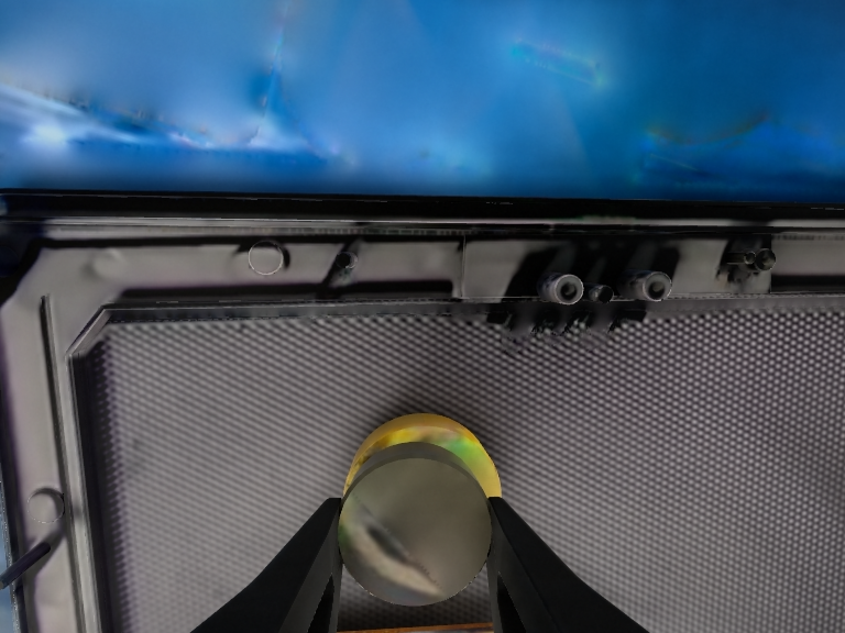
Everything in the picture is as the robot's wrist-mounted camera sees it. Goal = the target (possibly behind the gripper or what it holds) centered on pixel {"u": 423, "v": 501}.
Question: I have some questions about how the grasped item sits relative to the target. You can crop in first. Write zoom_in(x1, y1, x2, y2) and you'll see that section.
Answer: zoom_in(230, 340, 520, 630)
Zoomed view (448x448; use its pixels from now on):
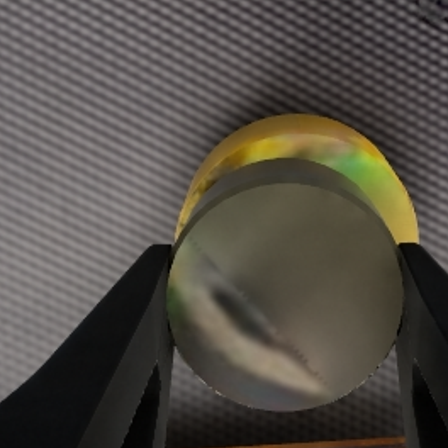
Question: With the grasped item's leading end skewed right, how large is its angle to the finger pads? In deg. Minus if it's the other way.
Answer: 0
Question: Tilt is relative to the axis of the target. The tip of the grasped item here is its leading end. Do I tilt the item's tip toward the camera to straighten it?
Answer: Yes.
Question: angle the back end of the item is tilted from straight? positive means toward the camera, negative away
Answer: +3°
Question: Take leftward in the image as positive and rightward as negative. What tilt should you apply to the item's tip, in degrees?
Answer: 2°
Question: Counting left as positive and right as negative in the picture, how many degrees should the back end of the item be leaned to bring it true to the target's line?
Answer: -2°
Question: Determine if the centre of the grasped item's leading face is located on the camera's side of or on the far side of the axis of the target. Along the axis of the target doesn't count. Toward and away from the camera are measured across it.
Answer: camera's side
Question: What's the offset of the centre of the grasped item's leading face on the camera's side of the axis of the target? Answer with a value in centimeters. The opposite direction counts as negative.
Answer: 0.36
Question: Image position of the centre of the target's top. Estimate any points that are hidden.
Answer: (298, 250)
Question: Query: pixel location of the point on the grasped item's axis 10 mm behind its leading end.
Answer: (285, 298)
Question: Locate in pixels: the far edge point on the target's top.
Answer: (310, 364)
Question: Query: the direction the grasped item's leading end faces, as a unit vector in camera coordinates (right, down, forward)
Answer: [-0.03, -0.08, 1.00]
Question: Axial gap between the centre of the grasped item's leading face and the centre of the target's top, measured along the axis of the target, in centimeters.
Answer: 0.94 cm
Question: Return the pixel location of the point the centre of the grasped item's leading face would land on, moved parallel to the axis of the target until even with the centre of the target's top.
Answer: (281, 230)
